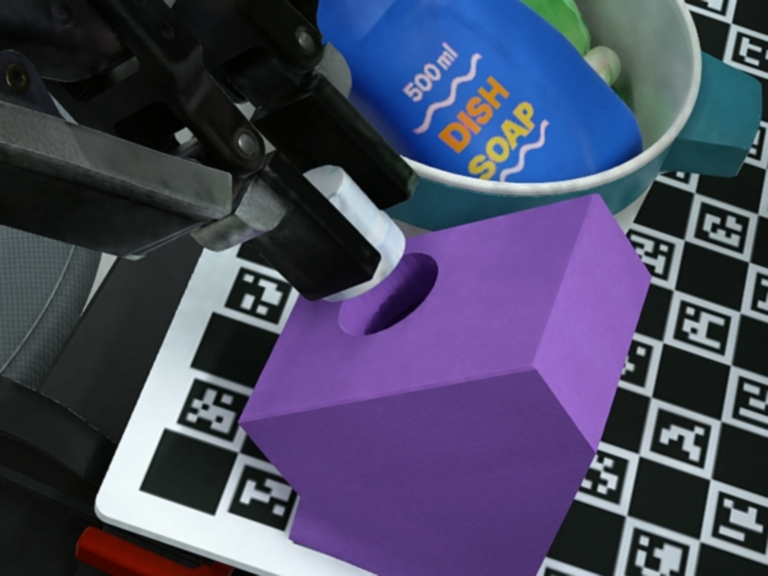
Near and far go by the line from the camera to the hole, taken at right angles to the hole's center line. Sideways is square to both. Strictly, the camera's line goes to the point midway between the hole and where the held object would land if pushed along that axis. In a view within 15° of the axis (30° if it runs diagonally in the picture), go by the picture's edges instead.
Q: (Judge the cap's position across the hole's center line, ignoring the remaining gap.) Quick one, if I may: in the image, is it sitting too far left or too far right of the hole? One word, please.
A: left
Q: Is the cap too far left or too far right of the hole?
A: left
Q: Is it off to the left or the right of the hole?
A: left
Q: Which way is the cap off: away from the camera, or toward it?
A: away
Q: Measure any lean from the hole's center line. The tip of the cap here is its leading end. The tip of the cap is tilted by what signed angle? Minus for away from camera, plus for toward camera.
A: -2°
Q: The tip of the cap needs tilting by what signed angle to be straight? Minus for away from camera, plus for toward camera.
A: +2°
